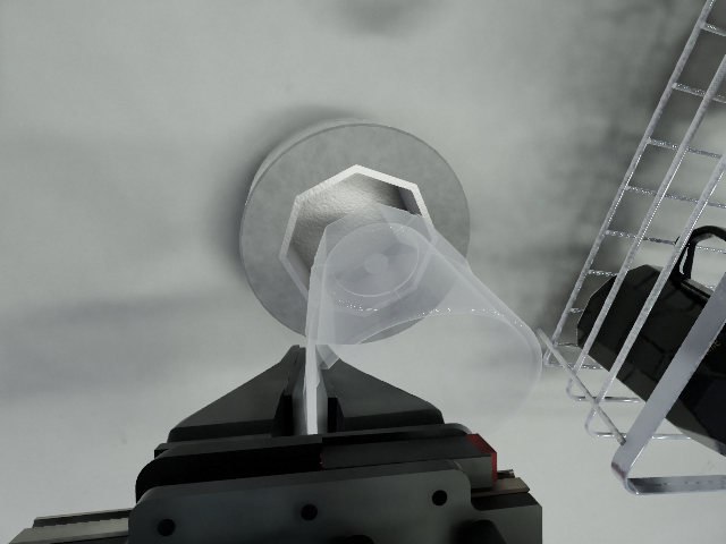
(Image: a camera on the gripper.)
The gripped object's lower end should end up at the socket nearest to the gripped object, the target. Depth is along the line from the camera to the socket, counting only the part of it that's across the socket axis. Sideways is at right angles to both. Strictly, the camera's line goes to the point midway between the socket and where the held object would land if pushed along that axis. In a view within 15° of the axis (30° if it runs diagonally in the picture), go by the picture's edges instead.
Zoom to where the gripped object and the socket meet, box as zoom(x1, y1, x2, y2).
zoom(170, 70, 510, 410)
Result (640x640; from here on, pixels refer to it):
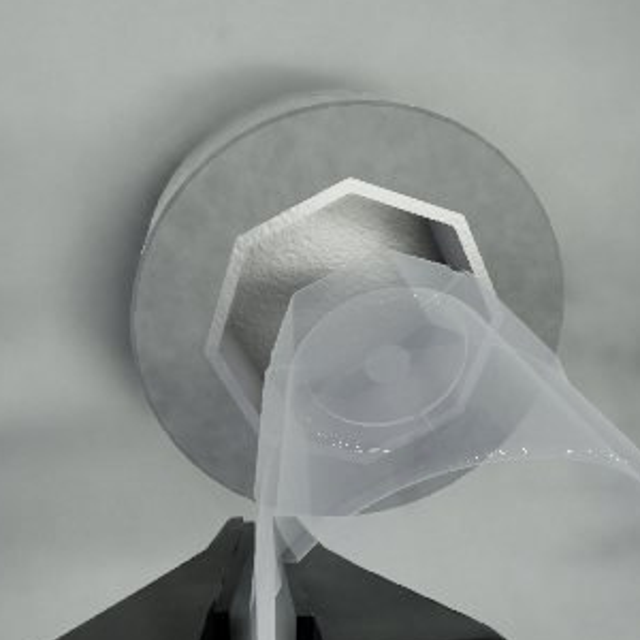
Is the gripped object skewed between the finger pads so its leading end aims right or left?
left
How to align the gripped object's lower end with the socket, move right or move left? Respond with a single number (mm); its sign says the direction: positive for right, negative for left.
-3.3
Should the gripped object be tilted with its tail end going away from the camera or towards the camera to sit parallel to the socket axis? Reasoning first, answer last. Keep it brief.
If it were straight, the gripped object would be seen about 26° from end-on
It's seen about 36° from end-on
Its tail end leans 36 - 26 = 10° away from the camera, so its leading end points towards the camera
=> towards
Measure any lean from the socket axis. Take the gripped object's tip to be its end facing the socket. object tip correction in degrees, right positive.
-6
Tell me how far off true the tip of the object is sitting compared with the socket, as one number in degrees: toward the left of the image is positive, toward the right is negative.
-6°
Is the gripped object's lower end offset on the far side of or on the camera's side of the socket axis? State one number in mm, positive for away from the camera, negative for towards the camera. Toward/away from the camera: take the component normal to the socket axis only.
7.1
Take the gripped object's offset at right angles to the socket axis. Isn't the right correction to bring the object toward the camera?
Yes
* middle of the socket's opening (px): (358, 333)
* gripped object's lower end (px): (384, 356)
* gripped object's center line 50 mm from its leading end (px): (429, 479)
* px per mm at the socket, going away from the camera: 3.3
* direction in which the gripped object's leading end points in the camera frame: [-0.17, -0.58, 0.80]
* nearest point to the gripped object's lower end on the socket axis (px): (363, 342)
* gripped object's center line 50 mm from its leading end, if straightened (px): (434, 444)
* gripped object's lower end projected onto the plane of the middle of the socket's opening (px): (380, 347)
